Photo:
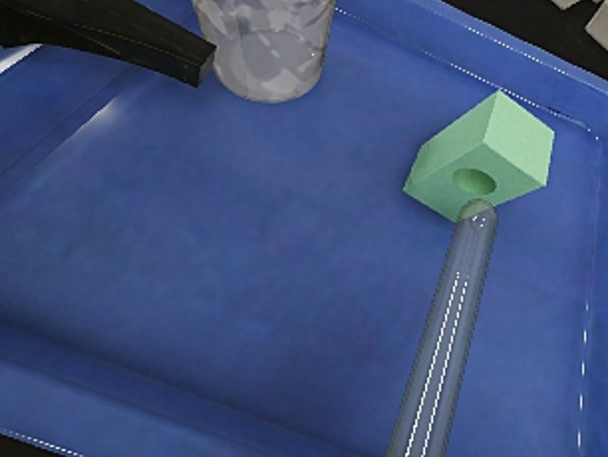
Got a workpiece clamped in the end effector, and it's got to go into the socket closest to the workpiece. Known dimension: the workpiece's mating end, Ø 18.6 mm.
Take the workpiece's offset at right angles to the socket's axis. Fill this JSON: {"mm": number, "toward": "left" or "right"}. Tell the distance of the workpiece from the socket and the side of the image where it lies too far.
{"mm": 6.6, "toward": "right"}

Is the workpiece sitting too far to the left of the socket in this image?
No

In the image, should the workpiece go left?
Yes
